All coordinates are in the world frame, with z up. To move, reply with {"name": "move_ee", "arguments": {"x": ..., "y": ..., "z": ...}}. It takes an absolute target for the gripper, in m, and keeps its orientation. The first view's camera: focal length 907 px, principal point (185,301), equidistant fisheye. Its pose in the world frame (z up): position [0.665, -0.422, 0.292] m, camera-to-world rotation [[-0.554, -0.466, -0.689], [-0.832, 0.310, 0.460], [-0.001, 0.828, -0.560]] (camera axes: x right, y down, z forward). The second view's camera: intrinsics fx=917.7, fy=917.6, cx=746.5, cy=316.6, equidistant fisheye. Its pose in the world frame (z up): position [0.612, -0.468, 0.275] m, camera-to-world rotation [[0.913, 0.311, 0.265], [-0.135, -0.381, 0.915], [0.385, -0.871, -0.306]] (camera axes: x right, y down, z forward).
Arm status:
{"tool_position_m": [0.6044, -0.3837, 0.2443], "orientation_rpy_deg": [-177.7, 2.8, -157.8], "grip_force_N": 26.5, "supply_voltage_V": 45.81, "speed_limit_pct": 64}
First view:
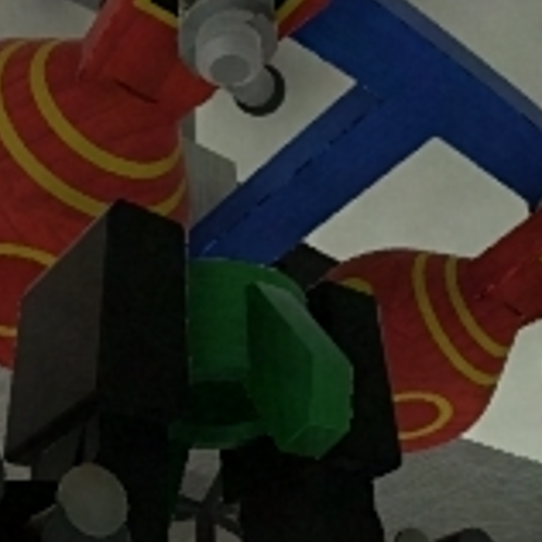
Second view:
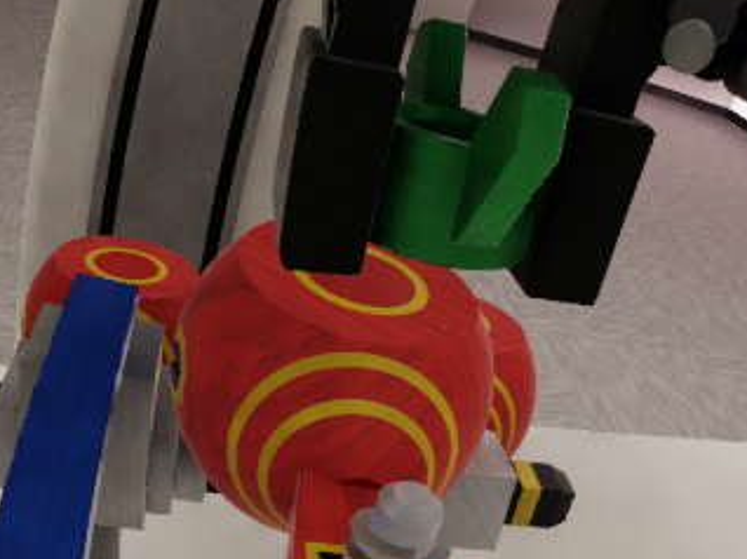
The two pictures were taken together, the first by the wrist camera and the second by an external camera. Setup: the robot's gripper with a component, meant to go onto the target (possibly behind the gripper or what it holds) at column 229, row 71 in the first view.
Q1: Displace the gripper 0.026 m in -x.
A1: {"name": "move_ee", "arguments": {"x": 0.5784, "y": -0.3837, "z": 0.2443}}

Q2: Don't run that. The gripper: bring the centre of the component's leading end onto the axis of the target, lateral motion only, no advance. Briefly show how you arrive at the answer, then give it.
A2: Now at [0.6044, -0.3837, 0.2443]
Move by [0.0052, -0.0061, 0.0000]
x: 0.6044 + 0.0052 = 0.6096
y: -0.3837 - 0.0061 = -0.3898
z: 0.2443 + 0.0000 = 0.2443
=> {"name": "move_ee", "arguments": {"x": 0.6096, "y": -0.3898, "z": 0.2443}}
